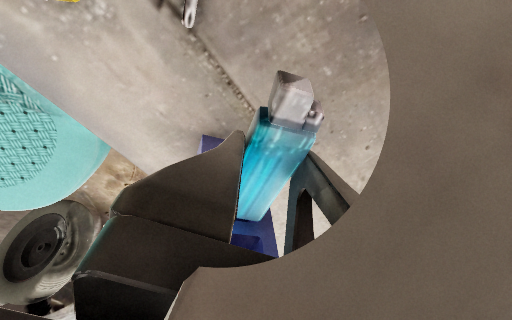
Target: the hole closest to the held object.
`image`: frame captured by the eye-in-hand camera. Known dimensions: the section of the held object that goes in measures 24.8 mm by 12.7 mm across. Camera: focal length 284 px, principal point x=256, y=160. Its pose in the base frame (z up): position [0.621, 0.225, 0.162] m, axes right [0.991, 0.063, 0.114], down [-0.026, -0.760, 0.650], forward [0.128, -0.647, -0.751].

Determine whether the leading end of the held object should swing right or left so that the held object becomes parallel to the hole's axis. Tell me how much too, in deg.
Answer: 0 degrees

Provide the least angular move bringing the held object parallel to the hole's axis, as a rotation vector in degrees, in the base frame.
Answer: [-7, 2, -4]

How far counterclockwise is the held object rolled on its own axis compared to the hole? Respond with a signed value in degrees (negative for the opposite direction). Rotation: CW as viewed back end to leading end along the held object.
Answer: -2

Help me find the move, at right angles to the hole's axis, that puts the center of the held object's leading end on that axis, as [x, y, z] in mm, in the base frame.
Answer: [-1.2, 0.4, -1.1]

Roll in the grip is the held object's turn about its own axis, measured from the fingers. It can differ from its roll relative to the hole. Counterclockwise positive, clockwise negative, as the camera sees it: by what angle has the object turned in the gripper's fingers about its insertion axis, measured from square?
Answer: 9°

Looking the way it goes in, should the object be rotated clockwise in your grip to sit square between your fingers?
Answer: Yes

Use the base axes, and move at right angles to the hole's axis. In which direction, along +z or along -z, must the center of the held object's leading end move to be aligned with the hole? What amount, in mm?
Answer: 1.1 mm -z

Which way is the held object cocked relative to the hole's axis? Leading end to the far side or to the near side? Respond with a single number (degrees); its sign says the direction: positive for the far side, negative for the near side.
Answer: 9

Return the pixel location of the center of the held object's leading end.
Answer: x=239, y=211

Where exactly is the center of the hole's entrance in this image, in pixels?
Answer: x=236, y=210

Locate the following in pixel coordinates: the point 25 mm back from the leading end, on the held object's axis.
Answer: x=252, y=183

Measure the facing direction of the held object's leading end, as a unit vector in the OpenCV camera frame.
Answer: [-0.30, 0.65, 0.70]

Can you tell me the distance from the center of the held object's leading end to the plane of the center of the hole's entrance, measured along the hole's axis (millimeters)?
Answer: 1.1

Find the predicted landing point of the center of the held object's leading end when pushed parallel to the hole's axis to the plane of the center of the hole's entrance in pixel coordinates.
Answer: x=238, y=212

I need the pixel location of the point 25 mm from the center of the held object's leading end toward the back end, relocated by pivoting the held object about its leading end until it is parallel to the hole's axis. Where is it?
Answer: x=255, y=178

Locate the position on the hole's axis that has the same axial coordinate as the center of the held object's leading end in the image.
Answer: x=236, y=209
